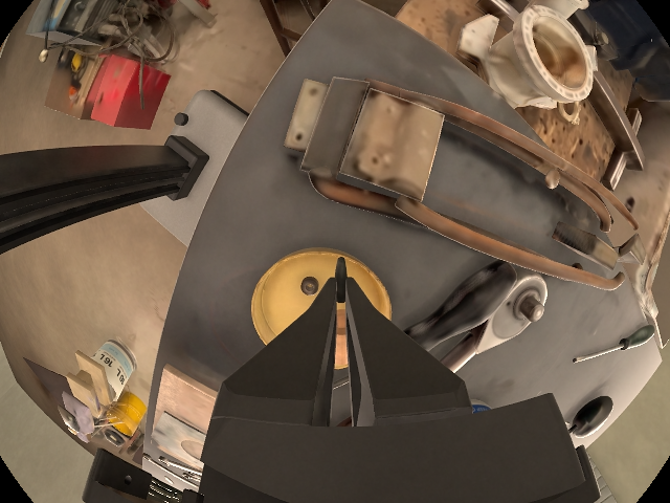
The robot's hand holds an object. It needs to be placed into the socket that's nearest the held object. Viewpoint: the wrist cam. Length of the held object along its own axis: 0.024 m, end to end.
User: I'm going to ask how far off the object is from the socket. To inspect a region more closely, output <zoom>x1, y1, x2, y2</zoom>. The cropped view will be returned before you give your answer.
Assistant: <zoom>270, 240, 410, 380</zoom>
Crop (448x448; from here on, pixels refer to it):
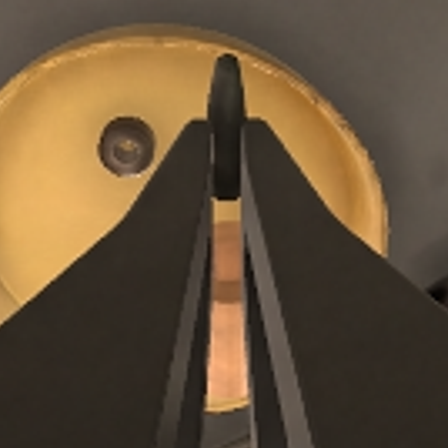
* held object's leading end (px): (226, 191)
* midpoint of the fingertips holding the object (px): (226, 152)
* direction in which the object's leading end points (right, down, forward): [0.02, 0.80, 0.60]
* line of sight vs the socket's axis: 42.6 degrees
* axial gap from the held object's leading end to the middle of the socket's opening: 18.8 mm
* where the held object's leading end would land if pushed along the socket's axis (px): (227, 278)
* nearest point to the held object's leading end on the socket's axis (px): (228, 172)
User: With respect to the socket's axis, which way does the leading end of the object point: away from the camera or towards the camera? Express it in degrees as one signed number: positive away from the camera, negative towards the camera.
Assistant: +4.5
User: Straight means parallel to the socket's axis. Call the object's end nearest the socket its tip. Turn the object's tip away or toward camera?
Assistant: toward
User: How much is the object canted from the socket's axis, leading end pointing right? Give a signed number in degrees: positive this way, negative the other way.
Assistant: -0.4
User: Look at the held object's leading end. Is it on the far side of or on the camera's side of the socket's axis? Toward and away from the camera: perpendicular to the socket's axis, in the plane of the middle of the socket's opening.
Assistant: camera's side
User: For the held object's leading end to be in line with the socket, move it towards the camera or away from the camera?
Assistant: away
